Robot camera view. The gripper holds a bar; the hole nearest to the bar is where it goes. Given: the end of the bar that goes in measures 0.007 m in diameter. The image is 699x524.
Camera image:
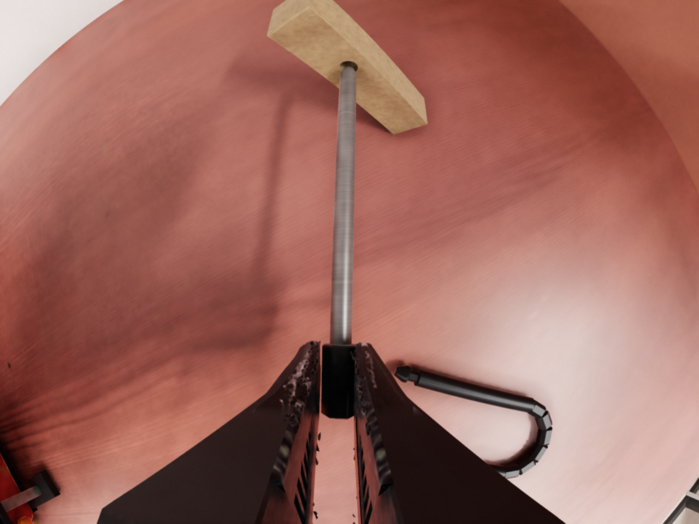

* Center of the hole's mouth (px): [348, 67]
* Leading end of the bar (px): [348, 70]
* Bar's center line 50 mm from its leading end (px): [345, 170]
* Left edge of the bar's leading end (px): [341, 70]
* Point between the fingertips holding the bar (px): [340, 355]
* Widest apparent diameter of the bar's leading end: 14 px
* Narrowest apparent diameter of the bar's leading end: 9 px
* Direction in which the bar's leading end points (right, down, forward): [0.02, -0.98, 0.18]
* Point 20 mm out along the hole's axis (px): [348, 101]
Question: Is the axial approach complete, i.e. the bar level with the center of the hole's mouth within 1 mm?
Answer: No
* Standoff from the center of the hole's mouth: 3.4 mm
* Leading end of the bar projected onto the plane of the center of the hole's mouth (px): [348, 65]
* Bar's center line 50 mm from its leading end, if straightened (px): [348, 171]
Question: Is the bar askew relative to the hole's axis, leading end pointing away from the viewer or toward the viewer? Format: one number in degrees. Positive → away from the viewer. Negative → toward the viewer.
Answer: 1.0
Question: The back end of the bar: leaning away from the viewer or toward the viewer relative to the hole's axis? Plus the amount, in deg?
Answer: Toward, 1.0°
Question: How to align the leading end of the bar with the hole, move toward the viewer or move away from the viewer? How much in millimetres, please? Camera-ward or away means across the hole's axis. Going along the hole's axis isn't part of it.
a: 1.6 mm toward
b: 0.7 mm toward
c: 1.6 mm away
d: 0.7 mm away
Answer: c
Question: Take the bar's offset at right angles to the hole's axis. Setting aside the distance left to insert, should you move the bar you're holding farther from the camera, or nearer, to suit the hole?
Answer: Farther
